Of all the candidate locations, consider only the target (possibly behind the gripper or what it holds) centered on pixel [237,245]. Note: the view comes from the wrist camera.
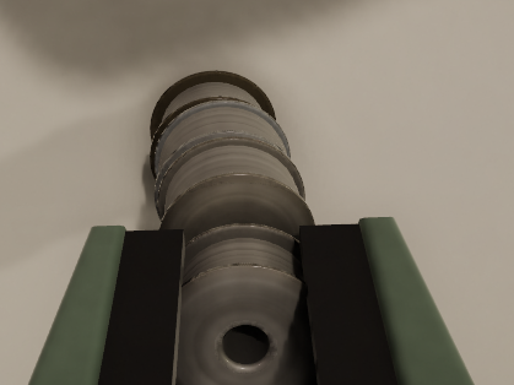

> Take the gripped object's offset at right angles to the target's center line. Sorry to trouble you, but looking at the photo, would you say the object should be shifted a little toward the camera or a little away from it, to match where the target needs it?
toward
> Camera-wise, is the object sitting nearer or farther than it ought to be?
farther
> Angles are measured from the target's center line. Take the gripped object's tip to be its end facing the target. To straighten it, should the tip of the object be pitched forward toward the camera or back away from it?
The tip should be pitched forward toward the camera.
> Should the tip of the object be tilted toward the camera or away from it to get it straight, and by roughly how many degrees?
Toward the camera, 7.0°
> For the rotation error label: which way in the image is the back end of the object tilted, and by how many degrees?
Left, 3.7°
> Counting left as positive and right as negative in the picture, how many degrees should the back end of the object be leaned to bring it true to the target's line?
-3.7°
